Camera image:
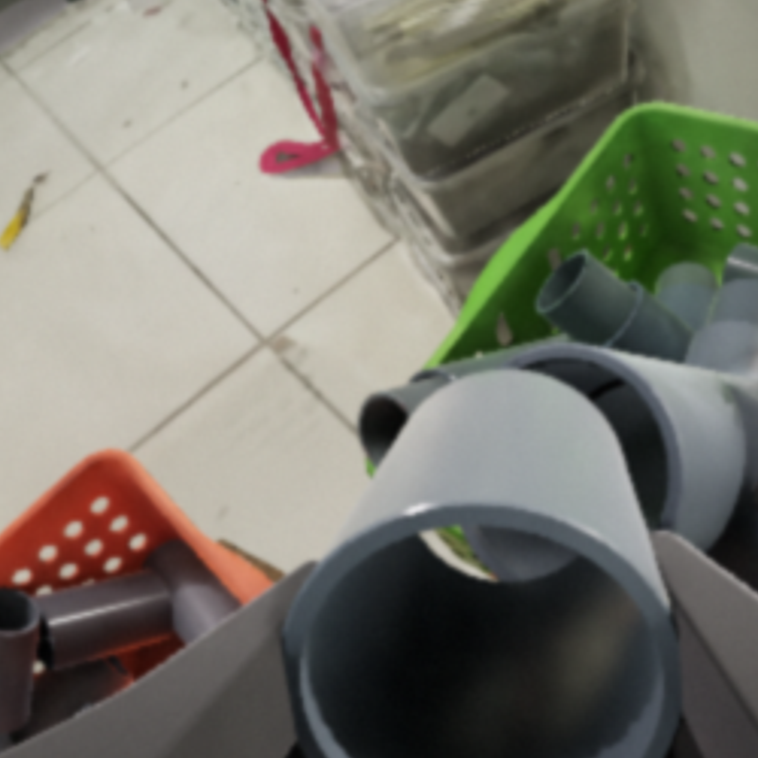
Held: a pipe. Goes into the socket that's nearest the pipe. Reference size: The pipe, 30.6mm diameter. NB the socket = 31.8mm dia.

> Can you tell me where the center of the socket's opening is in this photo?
(559,474)

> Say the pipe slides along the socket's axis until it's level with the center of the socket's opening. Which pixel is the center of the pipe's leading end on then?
(558,480)

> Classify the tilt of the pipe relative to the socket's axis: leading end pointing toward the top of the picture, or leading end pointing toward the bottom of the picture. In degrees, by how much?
Up, 16°

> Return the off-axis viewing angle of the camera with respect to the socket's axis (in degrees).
26°

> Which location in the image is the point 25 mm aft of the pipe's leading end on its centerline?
(499,551)

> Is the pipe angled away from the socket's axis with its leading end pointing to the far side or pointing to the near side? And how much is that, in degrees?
Far side, 26°

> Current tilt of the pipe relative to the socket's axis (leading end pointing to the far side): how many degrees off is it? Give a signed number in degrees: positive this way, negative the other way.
26

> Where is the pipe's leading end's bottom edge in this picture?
(518,593)

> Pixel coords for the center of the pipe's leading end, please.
(507,485)

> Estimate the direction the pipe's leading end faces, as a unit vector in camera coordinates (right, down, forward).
[0.06, -0.09, 0.99]

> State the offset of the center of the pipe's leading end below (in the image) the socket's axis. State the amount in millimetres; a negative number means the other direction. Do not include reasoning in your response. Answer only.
0.8

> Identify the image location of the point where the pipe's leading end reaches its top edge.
(496,369)
